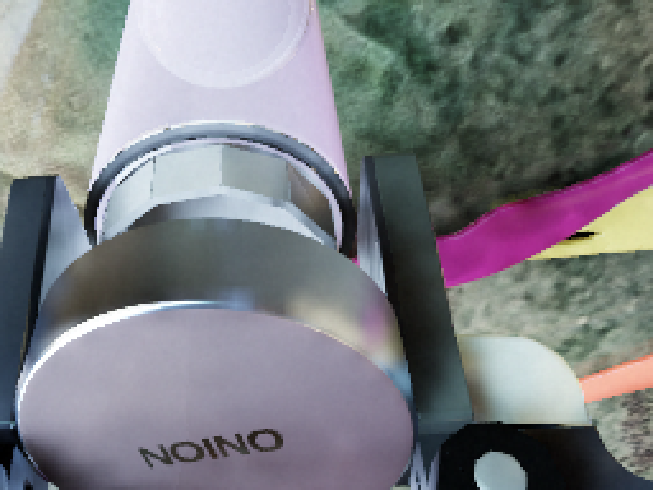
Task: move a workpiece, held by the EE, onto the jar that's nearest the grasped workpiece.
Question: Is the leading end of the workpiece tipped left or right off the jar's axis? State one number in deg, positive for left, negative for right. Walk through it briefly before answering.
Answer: Leading end at [215, 355]
10 mm back along its center line: [212, 425]
If it were straight, that would be at [213, 428]
The difference has a component of 1.5 px left
At about 9.04 px/mm, that's 1.5 / 9.04 = 0.2 mm
Its tail end leans asin(0.2 / 10) = 1° that way, so its leading end points right
Answer: -1

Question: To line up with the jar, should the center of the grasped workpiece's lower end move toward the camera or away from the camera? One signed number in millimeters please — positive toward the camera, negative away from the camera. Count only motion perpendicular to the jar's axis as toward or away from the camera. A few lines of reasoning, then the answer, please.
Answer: Leading end at [215, 355], jar at [216, 283]
Gap along the axis ≈ 20.7 mm
Pushed straight on, it lands at [217, 237]
Its miss has a component of 45.4 px toward the camera
Scale that way ≈ 4.85 px/mm
Offset = 45.4 / 4.85 = 9.4 mm
Answer: -9.4

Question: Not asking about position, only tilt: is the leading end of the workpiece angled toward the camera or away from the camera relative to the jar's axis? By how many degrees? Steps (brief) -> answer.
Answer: If it were straight, the workpiece would be seen about 52° from end-on
It's seen about 50° from end-on
Its tail end leans 52 - 50 = 2° toward the camera, so its leading end points away from the camera
Answer: away, 2°

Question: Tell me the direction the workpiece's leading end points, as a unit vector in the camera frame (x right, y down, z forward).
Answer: [0.08, -0.64, 0.77]
